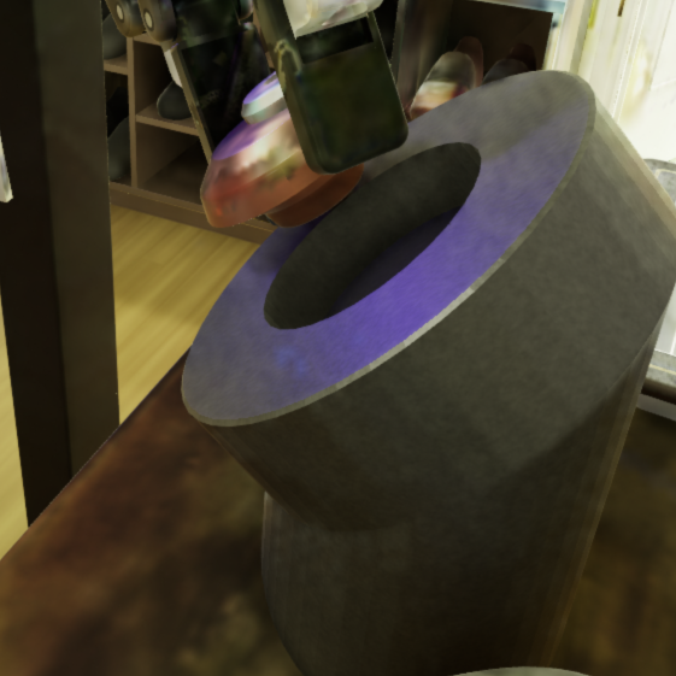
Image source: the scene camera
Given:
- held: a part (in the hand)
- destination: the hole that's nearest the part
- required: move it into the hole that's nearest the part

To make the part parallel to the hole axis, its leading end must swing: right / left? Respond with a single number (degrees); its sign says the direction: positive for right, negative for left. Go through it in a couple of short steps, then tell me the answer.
Leading end at (322, 196)
20 mm back along its center line: (271, 127)
If it were straight, that would be at (266, 130)
The difference has a component of 6.2 px right
At about 4.5 px/mm, that's 6.2 / 4.5 = 1.4 mm
Its back end leans asin(1.4 / 20) = 4° that way, so its leading end points left
Answer: +4
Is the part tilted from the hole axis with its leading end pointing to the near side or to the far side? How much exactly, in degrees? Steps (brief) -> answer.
If it were straight, the part would be seen about 74° from end-on
It's seen about 72° from end-on
Its back end leans 74 - 72 = 2° to the near side, so its leading end points to the far side
Answer: 2 deg to the far side
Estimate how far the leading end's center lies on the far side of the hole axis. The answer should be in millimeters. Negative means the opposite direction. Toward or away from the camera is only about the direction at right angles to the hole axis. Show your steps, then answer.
Leading end at (322, 196), hole at (366, 232)
Gap along the axis ≈ 2.2 mm
Pushed straight in, it lands at (328, 203)
Its miss has a component of 46.5 px to the far side
Scale that way ≈ 1.43 px/mm
Offset = 46.5 / 1.43 = 32.5 mm
Answer: +32.5
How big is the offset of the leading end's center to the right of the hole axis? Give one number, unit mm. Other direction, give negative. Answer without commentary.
-2.3
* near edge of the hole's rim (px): (401, 271)
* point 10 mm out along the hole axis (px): (334, 194)
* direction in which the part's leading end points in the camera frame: [0.58, 0.76, 0.29]
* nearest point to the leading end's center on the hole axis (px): (359, 224)
